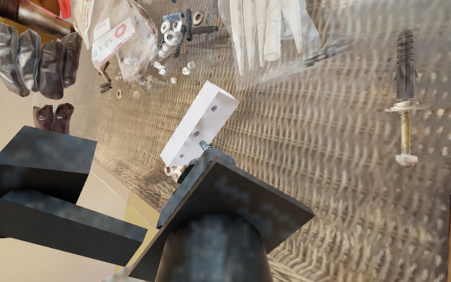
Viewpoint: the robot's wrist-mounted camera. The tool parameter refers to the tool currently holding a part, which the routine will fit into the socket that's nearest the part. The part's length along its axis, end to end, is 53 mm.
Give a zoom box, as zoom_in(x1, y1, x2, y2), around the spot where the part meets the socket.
zoom_in(140, 90, 240, 190)
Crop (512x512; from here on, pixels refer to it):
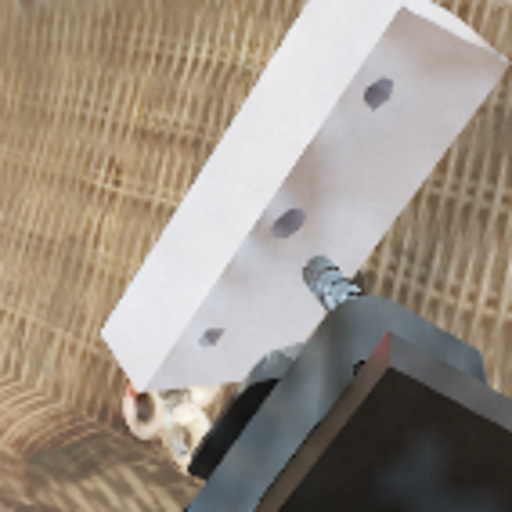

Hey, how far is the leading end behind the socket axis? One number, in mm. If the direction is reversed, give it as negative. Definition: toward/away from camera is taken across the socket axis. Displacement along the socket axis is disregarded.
-0.6

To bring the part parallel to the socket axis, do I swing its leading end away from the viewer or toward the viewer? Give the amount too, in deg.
Unclear from this view: somewhere between 23 degrees toward and 5 degrees away. I'd look again from closer, or from another side.
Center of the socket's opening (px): (288, 223)
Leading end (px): (313, 265)
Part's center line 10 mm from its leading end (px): (335, 293)
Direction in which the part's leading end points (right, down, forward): [-0.60, -0.65, 0.47]
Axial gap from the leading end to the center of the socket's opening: 14.2 mm
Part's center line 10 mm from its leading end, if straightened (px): (336, 293)
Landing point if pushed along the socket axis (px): (281, 227)
